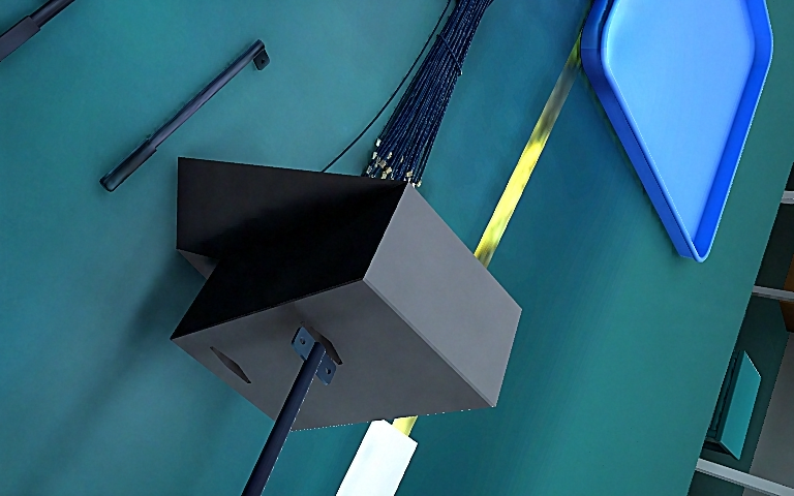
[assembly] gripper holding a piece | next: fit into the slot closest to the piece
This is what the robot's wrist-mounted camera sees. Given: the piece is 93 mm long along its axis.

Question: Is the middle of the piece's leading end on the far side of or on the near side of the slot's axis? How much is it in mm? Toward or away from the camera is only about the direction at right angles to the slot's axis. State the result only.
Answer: 7 mm to the near side
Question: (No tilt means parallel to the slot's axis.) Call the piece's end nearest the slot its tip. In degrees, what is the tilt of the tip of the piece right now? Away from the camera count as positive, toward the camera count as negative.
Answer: +9°
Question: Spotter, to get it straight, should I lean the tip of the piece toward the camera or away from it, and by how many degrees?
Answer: Toward the camera, 9°
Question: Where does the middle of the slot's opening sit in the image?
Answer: (323, 343)
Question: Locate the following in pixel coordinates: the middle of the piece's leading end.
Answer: (319, 346)
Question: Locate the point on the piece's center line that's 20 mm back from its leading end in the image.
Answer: (294, 400)
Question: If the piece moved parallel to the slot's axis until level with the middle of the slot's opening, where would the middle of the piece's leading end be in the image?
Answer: (326, 331)
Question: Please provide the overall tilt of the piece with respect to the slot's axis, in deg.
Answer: 9
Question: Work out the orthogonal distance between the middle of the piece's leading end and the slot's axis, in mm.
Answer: 7
